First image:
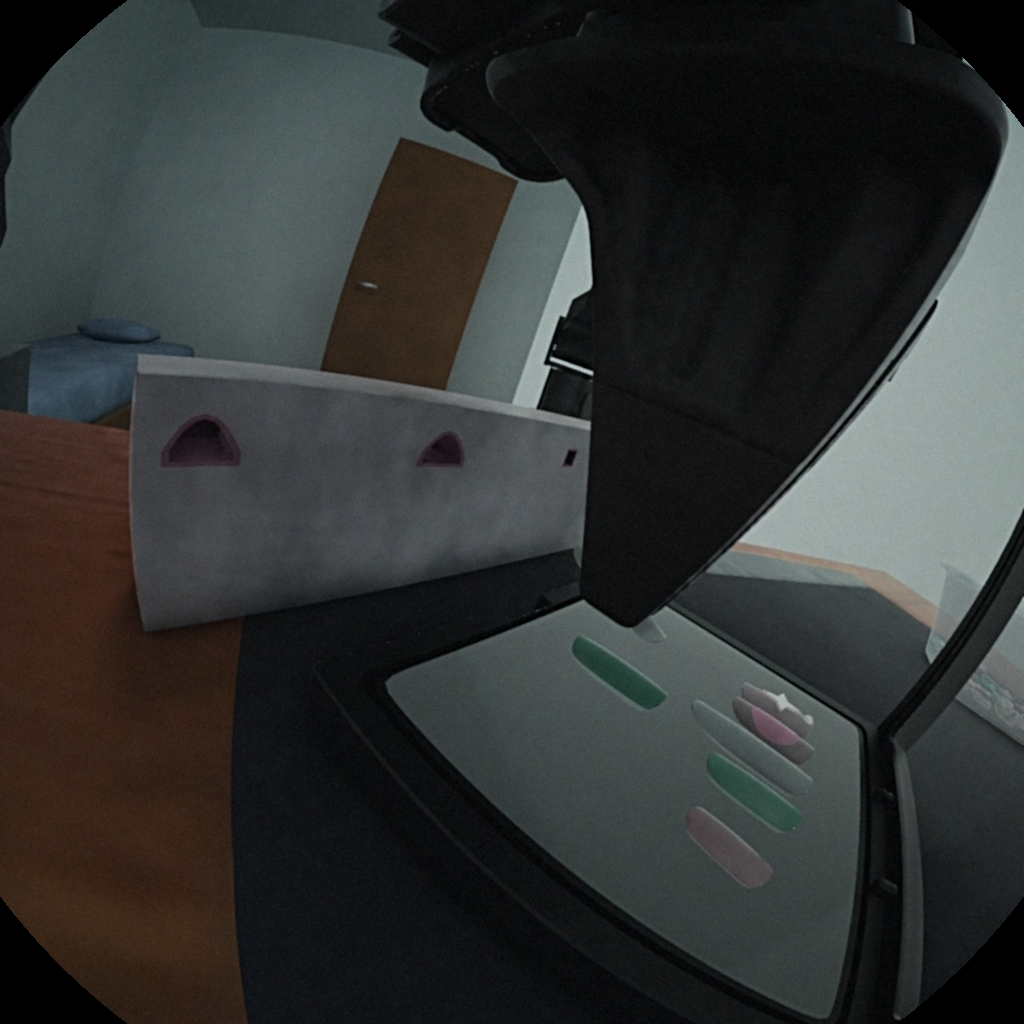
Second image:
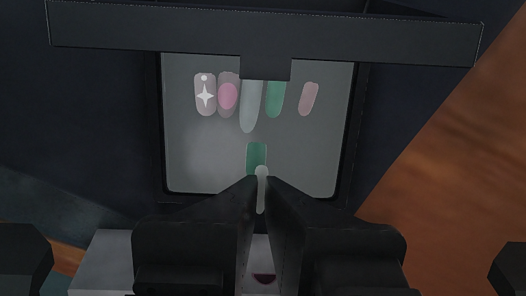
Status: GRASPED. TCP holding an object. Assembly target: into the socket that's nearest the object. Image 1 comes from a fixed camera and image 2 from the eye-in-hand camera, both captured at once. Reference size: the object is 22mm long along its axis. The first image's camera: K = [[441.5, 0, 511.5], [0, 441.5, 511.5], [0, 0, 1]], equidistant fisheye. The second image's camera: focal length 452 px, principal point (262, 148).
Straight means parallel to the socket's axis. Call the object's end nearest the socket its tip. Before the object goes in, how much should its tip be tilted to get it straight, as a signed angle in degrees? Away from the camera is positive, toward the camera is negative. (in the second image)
+16°
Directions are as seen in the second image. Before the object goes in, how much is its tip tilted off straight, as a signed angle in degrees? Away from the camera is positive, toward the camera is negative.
-16°
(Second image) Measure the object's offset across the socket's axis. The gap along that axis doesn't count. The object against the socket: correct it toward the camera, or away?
toward the camera
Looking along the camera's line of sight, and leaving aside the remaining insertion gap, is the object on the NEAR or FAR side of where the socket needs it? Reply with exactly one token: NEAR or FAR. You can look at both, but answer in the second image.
FAR
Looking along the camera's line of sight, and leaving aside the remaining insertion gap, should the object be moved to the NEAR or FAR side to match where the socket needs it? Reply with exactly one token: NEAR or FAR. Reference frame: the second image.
NEAR
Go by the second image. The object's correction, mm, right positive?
4.8 mm
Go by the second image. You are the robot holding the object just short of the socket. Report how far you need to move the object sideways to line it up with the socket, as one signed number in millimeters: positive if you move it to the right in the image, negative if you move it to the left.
+4.8 mm
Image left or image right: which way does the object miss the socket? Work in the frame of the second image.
Image left
